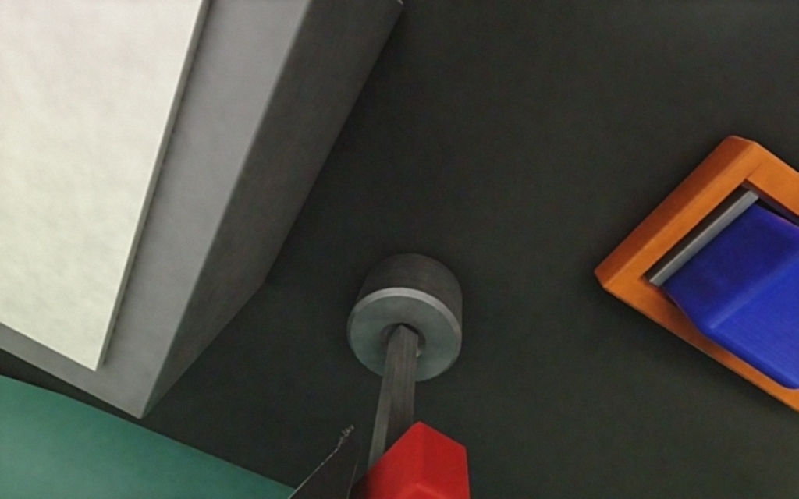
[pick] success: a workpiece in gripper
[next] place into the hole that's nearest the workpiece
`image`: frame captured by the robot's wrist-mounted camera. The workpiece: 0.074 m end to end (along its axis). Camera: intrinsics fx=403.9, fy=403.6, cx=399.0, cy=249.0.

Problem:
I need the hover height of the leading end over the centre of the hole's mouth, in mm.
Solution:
2.4 mm

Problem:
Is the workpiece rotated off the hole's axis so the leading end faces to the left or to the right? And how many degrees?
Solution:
left, 3°

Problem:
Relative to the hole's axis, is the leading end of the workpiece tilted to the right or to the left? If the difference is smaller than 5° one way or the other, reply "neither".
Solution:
neither

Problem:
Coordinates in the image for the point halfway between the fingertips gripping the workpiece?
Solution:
(388, 476)

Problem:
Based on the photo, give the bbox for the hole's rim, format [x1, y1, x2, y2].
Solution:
[380, 323, 424, 358]

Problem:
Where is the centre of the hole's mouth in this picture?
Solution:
(402, 341)

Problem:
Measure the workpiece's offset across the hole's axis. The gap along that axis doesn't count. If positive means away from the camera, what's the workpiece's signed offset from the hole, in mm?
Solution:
-4.3 mm

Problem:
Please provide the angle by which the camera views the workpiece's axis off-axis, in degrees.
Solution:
36°

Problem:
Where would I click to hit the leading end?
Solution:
(403, 336)

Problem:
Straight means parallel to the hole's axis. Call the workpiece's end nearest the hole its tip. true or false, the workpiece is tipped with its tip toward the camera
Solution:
false

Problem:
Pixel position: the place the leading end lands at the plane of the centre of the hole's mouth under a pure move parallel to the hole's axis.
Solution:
(404, 332)

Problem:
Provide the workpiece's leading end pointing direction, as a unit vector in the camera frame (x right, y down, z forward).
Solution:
[0.08, -0.40, 0.91]
